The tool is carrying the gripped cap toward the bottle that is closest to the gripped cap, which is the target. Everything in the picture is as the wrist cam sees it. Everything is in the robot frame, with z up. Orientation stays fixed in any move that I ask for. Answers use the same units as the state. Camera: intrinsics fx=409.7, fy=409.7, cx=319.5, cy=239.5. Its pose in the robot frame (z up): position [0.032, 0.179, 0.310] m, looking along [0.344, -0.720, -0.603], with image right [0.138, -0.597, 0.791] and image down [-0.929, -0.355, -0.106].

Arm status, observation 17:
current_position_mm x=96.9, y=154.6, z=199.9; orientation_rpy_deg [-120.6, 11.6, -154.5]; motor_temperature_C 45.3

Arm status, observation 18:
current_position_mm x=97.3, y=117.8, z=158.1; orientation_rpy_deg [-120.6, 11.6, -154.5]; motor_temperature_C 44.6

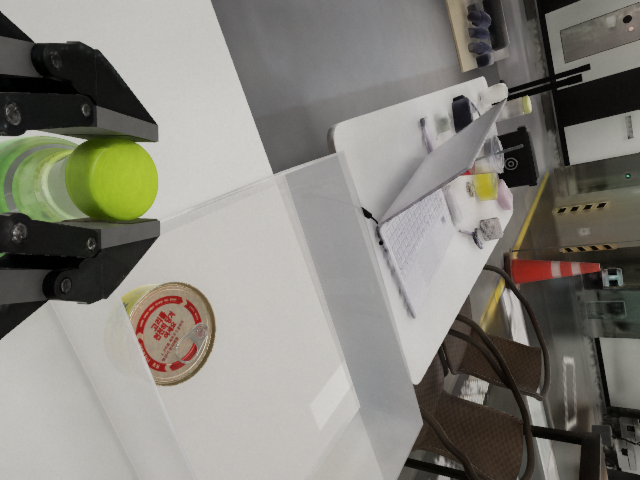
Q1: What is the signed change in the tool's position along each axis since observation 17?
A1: x=0.4, y=-36.8, z=-41.8

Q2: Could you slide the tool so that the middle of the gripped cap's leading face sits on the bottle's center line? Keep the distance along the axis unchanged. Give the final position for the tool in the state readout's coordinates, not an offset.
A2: x=97.8, y=118.0, z=158.1
